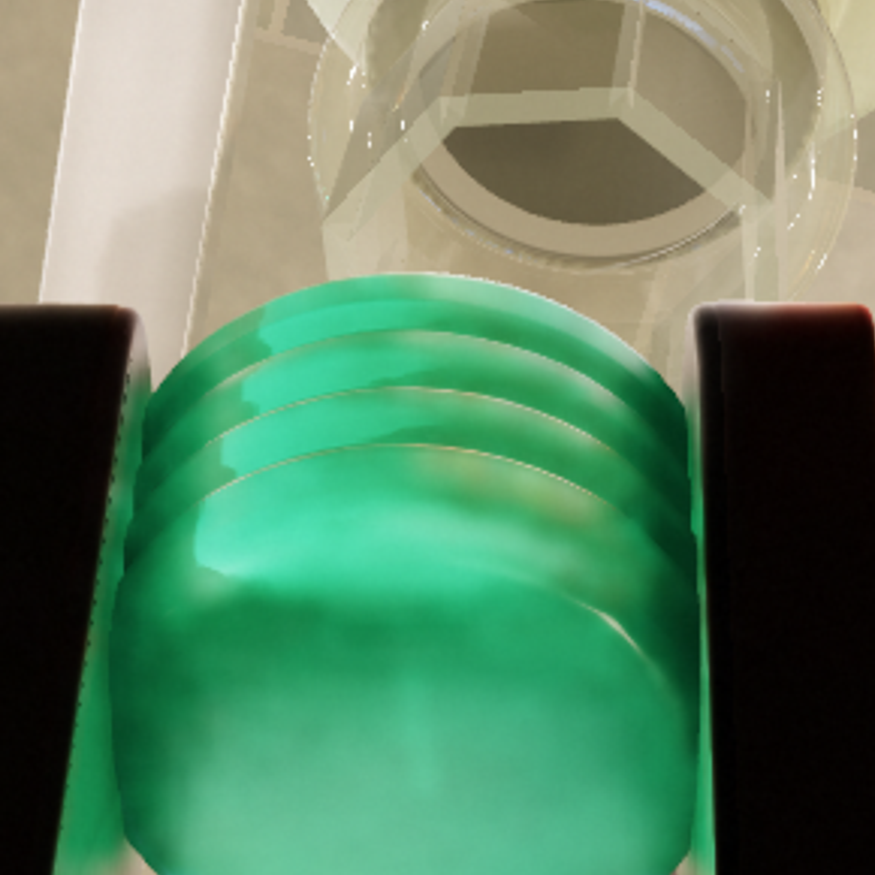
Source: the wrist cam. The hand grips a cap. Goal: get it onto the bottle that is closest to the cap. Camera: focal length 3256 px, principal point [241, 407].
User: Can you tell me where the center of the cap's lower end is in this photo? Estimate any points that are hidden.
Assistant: [416, 502]

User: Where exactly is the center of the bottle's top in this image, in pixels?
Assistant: [552, 297]

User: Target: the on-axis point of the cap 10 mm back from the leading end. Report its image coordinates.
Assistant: [408, 655]

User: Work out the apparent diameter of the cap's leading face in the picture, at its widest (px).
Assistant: 594

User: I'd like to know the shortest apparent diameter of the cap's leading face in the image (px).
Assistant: 458

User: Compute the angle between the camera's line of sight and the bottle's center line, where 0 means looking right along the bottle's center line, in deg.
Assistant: 27

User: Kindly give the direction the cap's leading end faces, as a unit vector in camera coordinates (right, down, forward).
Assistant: [0.07, -0.61, 0.79]

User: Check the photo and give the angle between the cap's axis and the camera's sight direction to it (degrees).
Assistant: 39

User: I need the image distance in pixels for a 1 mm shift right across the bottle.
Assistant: 23.4

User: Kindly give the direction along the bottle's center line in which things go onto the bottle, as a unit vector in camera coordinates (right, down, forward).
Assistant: [0.16, -0.48, 0.86]

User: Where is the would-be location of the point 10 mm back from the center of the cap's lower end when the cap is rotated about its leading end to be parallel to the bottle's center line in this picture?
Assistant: [388, 624]

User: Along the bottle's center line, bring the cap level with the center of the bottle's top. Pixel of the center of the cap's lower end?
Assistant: [423, 471]

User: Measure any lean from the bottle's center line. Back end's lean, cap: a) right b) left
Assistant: a

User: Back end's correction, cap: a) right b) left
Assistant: b

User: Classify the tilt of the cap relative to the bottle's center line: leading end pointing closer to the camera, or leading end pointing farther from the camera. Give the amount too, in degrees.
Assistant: 8° closer

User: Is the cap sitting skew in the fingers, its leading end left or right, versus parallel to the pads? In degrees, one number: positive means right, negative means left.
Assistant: 1

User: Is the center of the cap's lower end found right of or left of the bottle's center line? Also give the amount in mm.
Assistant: 4.0 mm left

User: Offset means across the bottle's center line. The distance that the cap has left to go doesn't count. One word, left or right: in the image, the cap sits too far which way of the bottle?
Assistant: left

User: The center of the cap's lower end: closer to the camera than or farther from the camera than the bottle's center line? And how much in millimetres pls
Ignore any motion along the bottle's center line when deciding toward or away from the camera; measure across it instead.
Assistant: 9.7 mm farther

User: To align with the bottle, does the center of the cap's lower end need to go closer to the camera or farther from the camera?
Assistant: closer

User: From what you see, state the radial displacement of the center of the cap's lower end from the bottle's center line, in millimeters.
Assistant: 10.5
